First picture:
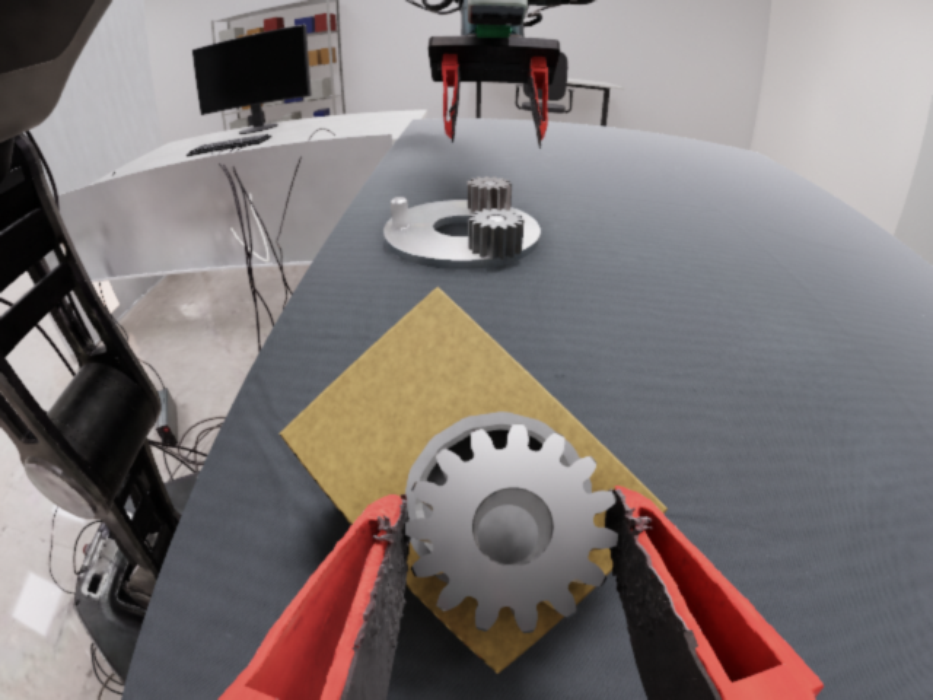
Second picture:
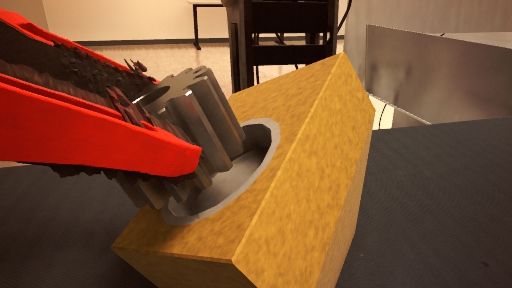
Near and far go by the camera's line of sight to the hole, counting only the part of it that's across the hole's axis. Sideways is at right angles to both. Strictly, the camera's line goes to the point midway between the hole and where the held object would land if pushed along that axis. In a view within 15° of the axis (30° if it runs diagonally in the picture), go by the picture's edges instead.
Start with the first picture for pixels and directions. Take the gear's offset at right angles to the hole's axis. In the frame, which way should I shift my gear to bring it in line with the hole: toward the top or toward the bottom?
top

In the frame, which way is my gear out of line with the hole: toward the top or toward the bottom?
bottom

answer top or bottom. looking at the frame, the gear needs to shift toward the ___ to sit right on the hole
top

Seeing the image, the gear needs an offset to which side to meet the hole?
The left

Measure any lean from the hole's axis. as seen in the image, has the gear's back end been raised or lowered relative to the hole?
it's been raised.

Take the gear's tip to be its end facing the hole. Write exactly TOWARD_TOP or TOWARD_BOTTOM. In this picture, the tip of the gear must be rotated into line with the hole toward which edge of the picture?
TOWARD_TOP

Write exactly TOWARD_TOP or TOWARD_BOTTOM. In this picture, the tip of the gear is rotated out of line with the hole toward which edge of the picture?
TOWARD_BOTTOM
